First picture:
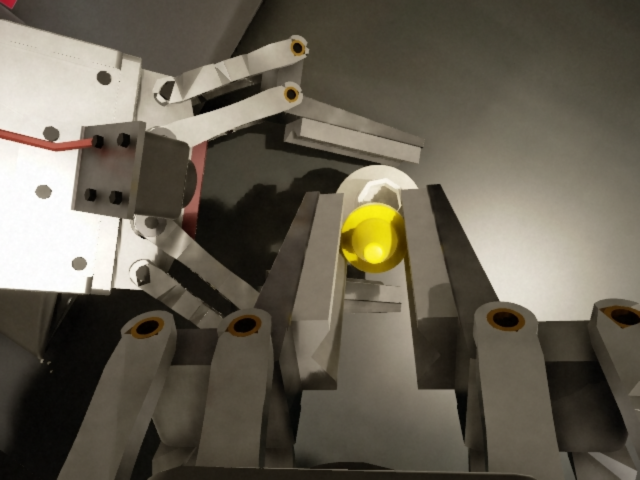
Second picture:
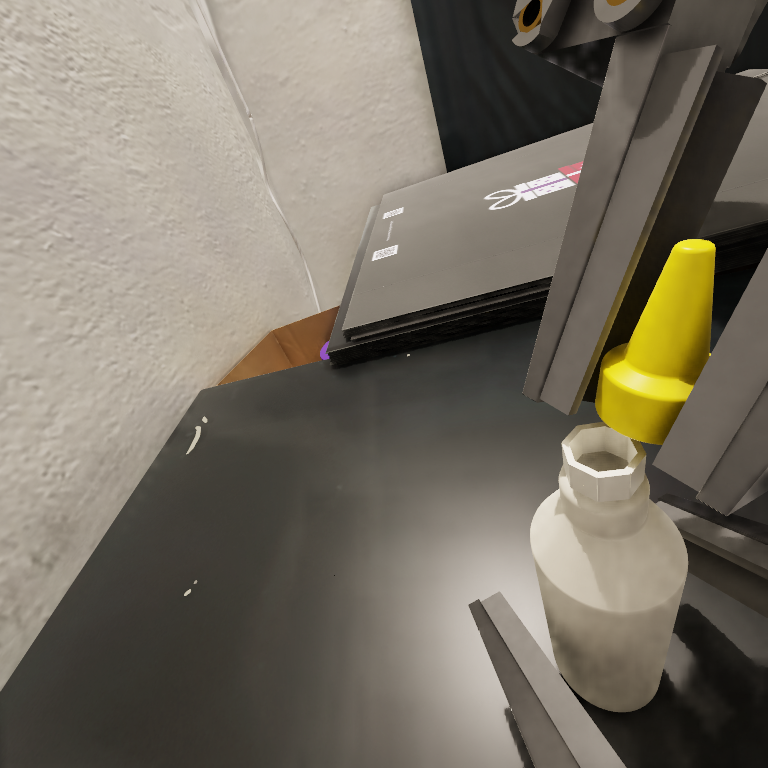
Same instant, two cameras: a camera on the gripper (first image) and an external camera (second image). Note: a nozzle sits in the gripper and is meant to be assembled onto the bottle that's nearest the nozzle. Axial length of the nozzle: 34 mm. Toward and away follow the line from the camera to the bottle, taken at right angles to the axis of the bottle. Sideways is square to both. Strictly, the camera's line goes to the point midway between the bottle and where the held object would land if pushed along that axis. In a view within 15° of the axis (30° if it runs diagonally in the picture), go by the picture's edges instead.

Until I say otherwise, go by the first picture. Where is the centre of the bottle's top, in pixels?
(381, 201)
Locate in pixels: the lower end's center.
(374, 234)
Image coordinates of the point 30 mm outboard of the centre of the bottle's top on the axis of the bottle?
(387, 192)
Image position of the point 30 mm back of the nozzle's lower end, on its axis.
(374, 250)
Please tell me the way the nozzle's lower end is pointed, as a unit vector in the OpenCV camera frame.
[0.12, -0.15, 0.98]
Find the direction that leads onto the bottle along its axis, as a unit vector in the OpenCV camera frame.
[0.08, 0.00, 1.00]
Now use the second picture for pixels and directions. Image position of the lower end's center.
(650, 412)
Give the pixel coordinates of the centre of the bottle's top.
(601, 448)
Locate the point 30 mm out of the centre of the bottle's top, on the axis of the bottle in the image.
(601, 327)
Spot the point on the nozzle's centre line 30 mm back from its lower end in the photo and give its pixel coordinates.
(688, 268)
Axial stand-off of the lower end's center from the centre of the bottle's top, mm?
4.5 mm
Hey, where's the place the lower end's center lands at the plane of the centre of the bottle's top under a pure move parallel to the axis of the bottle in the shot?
(648, 427)
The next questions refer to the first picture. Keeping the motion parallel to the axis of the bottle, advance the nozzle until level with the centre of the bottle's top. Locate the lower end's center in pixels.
(374, 234)
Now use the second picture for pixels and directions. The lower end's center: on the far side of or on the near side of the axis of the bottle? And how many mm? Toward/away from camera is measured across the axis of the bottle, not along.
far side, 7.0 mm
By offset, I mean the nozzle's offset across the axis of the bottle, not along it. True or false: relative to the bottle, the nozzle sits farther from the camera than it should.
True
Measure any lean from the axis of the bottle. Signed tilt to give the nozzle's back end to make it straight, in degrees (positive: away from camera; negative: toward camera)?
-5°
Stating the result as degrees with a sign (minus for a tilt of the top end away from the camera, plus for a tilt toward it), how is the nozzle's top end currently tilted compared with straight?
-5°
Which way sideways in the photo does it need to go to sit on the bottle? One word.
left
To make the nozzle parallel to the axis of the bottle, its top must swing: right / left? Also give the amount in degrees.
left, 6 deg
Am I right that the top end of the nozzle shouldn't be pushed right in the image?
Yes
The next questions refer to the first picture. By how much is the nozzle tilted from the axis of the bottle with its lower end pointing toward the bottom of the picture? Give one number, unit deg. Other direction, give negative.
-8
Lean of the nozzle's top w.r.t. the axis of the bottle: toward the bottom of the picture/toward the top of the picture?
down
